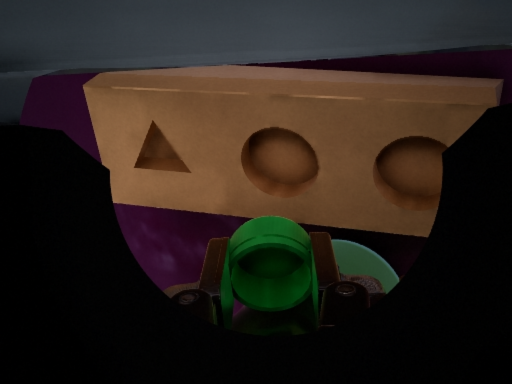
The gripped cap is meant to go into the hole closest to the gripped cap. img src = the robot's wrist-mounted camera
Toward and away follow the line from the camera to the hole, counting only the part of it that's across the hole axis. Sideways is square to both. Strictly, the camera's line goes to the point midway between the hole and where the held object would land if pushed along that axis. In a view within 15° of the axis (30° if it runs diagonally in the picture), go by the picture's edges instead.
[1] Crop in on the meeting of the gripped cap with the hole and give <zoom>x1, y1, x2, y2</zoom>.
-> <zoom>210, 100, 440, 330</zoom>
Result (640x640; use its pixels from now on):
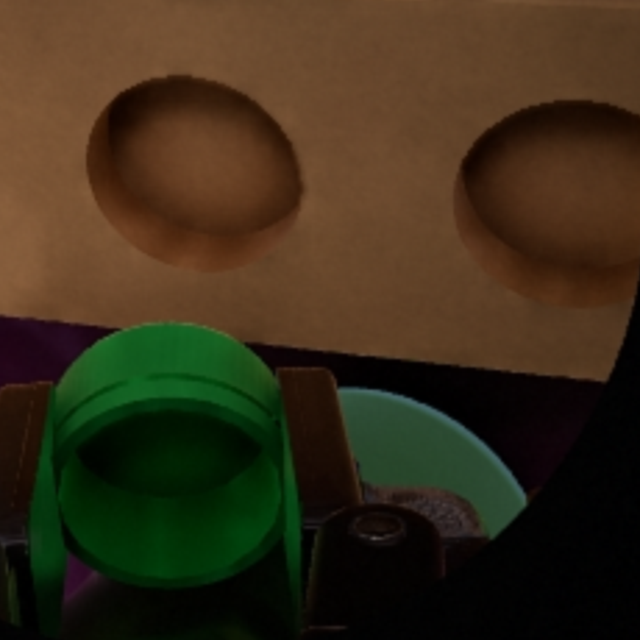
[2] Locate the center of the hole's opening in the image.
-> (192, 177)
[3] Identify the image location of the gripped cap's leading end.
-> (167, 409)
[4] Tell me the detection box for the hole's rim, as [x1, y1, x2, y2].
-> [86, 76, 301, 271]
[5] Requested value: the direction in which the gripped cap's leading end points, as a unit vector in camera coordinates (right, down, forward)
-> [0.01, -0.54, 0.84]
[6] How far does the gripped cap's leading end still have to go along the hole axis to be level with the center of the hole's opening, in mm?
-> 33 mm
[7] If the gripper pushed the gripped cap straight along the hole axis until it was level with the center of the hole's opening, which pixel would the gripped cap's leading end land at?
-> (231, 268)
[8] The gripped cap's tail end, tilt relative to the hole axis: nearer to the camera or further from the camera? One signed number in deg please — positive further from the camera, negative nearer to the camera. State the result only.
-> -6
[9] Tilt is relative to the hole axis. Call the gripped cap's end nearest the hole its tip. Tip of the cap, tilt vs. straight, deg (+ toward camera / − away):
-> -6°
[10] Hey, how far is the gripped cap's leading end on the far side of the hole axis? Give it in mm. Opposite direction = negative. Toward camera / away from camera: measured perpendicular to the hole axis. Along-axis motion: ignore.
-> 11
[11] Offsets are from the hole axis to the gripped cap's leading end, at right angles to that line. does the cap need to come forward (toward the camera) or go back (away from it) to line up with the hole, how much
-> forward, 11 mm
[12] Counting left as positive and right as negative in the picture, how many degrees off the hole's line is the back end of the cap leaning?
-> -15°
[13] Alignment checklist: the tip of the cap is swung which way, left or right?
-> left
